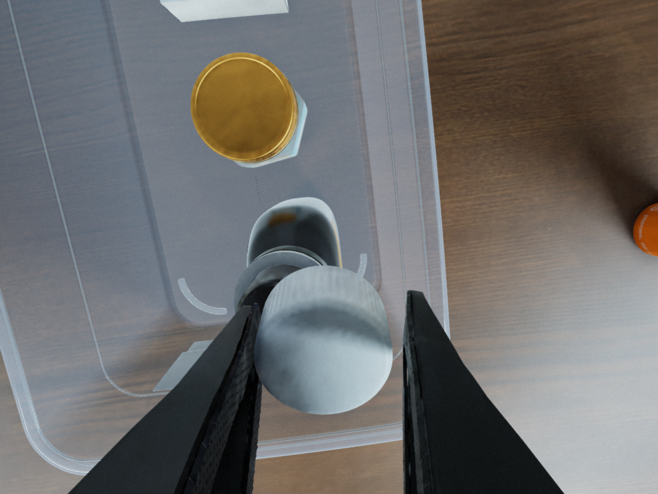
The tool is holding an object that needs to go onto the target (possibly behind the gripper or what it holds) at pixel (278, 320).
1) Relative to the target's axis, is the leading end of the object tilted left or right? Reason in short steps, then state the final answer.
Leading end at [324, 320]
10 mm back along its center line: [323, 345]
If it were straight, that would be at [322, 336]
The difference has a component of 3.0 px right
At about 4.5 px/mm, that's 3.0 / 4.5 = 0.7 mm
Its back end leans asin(0.7 / 10) = 4° that way, so its leading end points left
Answer: Left
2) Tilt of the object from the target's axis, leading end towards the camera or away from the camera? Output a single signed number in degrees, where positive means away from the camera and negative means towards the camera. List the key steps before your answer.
If it were straight, the object would be seen about 20° from end-on
It's seen about 32° from end-on
Its back end leans 32 - 20 = 12° away from the camera, so its leading end points towards the camera
Answer: -12
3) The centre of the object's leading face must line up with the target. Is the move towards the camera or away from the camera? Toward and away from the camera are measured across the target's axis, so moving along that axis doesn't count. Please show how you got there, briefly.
Leading end at [324, 320], target at [278, 320]
Gap along the axis ≈ 4.0 mm
Pushed straight on, it lands at [324, 315]
Its miss has a component of 15.4 px towards the camera
Scale that way ≈ 3.77 px/mm
Offset = 15.4 / 3.77 = 4.1 mm
Answer: Away
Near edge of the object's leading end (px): [339, 266]
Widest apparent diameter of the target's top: 87 px
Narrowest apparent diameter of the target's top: 82 px
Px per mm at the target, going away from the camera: 3.7
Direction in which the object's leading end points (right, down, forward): [0.00, -0.38, 0.93]
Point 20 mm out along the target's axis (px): [265, 352]
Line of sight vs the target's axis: 21°
